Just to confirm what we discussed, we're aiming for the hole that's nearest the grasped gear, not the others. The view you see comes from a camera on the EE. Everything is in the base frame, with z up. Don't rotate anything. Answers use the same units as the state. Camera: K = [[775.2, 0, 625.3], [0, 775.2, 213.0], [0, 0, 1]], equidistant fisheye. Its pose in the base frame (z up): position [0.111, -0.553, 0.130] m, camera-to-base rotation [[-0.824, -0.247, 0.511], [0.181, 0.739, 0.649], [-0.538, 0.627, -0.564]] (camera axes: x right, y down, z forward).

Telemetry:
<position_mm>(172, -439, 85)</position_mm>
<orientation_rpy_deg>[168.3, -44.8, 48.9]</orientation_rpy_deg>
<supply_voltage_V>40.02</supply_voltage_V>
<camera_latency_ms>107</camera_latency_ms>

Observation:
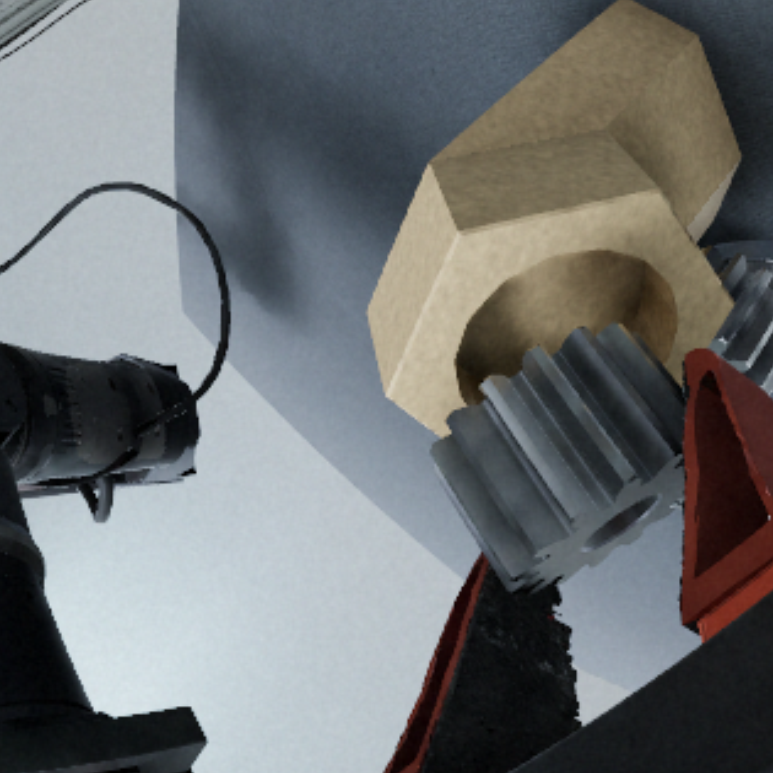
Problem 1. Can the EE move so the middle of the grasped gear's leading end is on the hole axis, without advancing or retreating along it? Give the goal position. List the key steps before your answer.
Now at (172, -439, 85)
Move by (-5, 1, -8)
x: 172 - 5 = 167
y: -439 + 1 = -438
z: 85 - 8 = 77
Answer: (167, -438, 77)
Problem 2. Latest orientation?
[168.3, -44.8, 48.9]
